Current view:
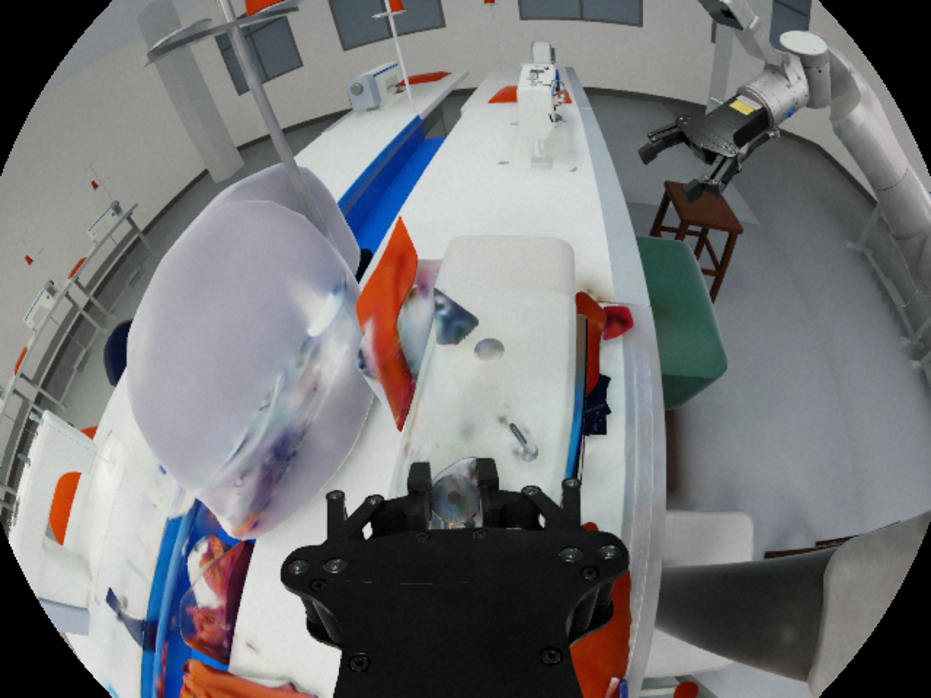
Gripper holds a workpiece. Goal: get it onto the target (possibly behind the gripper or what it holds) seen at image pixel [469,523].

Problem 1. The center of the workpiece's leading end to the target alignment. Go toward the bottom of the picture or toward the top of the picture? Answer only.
Down
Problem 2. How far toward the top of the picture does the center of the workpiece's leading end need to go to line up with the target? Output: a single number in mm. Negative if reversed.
-7.9
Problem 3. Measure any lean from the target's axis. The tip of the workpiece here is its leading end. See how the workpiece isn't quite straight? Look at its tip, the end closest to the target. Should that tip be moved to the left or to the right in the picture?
Right
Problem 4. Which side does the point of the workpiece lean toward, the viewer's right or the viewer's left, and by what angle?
The viewer's left, 7°
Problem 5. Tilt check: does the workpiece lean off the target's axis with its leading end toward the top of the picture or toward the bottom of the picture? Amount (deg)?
1° up
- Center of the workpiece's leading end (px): (455, 501)
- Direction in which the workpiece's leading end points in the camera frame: [0.02, 0.55, 0.84]
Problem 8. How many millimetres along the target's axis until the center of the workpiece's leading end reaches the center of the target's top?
Unclear when looking along the axis: roughly 21 to 40 mm. A look from the side would settle it.
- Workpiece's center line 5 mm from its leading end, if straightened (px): (453, 499)
